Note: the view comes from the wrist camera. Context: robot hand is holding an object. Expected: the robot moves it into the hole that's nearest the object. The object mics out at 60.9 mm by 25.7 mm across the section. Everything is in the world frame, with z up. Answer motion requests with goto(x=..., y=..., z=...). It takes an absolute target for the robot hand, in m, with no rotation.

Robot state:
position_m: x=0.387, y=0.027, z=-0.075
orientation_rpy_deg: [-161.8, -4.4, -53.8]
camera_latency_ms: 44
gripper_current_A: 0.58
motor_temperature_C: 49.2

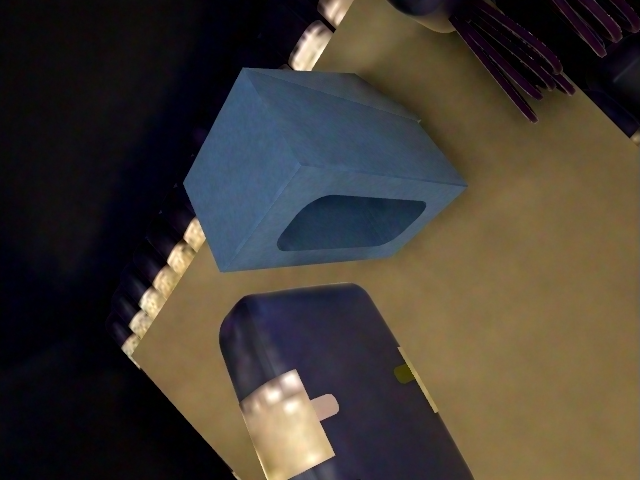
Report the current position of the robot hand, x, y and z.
x=0.387, y=0.027, z=-0.075

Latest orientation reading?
[-161.8, -4.4, -53.8]
